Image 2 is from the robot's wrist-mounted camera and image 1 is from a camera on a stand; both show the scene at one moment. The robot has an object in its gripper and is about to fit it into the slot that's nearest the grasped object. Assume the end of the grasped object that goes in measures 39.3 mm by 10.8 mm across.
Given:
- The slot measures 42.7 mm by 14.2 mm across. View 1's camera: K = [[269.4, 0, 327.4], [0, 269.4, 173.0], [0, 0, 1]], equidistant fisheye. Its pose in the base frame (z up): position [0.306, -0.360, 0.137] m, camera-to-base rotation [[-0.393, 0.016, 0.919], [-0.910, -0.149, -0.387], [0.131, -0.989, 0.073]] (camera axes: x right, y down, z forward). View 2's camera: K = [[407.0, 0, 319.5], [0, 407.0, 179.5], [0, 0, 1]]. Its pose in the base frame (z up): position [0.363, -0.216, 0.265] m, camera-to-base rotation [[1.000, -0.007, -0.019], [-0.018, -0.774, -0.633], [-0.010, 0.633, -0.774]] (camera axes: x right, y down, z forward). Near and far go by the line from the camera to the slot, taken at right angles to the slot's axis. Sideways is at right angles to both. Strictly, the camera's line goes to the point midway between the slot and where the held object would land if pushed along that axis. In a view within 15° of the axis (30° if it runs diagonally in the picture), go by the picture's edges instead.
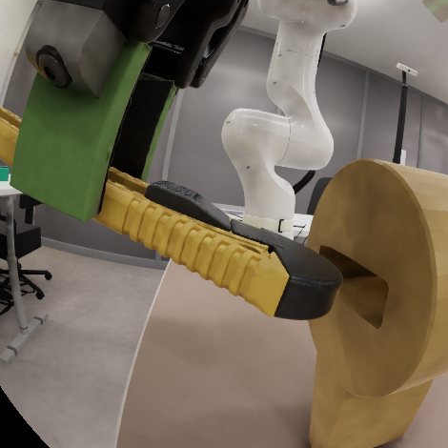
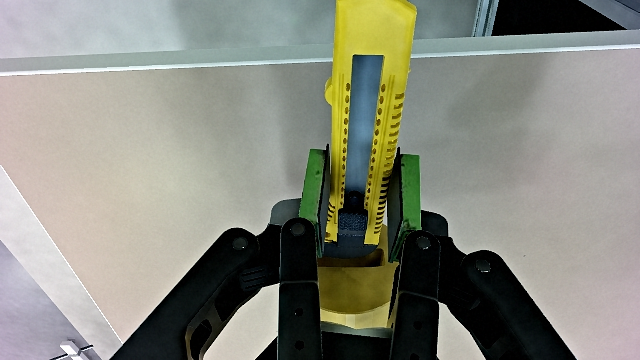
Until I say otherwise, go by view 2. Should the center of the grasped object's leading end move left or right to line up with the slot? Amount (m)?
Right, 0.0038 m
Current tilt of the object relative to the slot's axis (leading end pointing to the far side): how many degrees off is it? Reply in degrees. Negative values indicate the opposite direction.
14
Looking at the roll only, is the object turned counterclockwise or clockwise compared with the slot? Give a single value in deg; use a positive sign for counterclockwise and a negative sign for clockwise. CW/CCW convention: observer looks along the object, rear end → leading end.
-4
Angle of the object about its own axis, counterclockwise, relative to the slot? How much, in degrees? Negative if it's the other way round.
-4
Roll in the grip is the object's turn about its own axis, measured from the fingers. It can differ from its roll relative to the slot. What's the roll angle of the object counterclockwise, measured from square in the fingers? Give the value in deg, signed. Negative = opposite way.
2
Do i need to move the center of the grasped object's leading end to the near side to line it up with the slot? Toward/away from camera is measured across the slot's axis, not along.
No
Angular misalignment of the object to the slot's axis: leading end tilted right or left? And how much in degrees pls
0°
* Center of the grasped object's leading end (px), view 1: [330, 279]
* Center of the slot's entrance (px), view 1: [344, 279]
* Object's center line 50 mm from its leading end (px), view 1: [145, 217]
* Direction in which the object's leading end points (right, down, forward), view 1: [0.85, 0.38, 0.36]
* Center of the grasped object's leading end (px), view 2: [340, 251]
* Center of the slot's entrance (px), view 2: [347, 257]
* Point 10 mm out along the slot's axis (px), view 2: [347, 245]
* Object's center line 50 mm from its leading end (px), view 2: [342, 202]
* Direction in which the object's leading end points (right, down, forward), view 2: [0.03, 0.60, 0.80]
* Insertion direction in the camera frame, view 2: [0.02, 0.77, 0.63]
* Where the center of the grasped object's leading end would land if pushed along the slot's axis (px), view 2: [340, 259]
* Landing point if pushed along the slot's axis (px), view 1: [351, 279]
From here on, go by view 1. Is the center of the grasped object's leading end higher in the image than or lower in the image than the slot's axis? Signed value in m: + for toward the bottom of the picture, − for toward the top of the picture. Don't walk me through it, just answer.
0.0001
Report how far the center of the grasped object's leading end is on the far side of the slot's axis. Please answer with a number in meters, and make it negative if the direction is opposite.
-0.0041
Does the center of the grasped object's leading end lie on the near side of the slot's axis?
Yes
